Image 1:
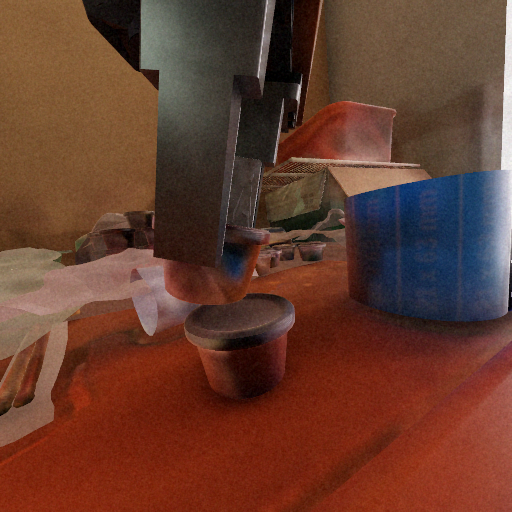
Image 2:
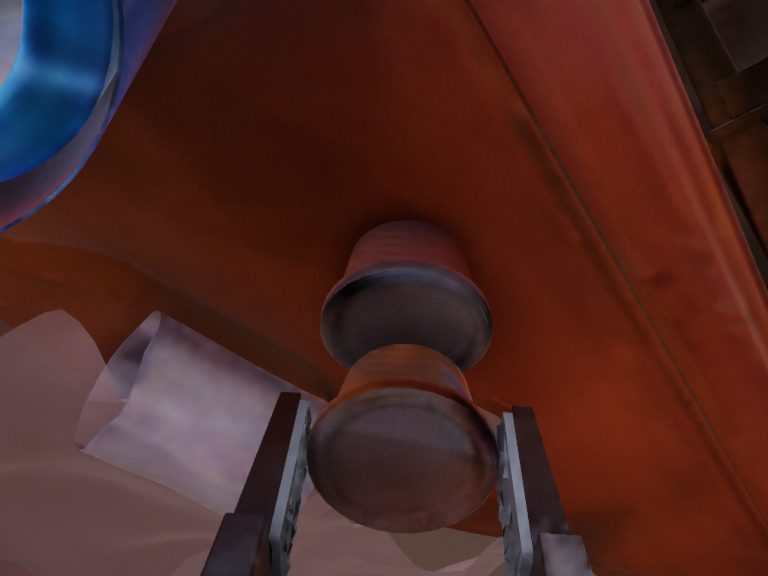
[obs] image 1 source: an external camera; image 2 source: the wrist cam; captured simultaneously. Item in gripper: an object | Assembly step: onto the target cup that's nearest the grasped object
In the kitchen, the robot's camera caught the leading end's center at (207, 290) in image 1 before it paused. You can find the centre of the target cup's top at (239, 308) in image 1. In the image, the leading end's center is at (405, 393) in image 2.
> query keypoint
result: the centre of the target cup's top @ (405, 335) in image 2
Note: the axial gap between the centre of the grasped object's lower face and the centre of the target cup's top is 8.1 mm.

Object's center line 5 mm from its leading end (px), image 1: (209, 277)
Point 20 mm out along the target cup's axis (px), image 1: (233, 256)
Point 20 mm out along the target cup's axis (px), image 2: (403, 403)
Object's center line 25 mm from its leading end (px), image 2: (402, 465)
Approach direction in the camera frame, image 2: [0.04, -0.70, 0.71]
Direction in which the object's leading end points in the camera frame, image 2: [0.05, -0.50, 0.86]
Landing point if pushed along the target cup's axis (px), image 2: (406, 367)
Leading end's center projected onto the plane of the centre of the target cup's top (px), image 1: (210, 310)
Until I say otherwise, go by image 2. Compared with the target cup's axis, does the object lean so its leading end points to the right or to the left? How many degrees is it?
Right, 0.5 deg
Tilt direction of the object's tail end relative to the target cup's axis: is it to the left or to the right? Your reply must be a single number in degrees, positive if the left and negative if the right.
0.5
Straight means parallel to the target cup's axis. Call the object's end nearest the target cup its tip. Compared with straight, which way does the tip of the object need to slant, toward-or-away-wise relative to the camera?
Toward the camera
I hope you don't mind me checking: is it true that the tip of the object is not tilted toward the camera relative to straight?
Yes
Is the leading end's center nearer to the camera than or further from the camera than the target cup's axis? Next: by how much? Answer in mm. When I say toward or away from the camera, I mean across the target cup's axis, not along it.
Further, 11.6 mm
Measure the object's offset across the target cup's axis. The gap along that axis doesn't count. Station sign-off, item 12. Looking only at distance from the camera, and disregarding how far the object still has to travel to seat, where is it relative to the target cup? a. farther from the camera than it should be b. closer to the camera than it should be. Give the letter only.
a
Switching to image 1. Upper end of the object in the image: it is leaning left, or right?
right
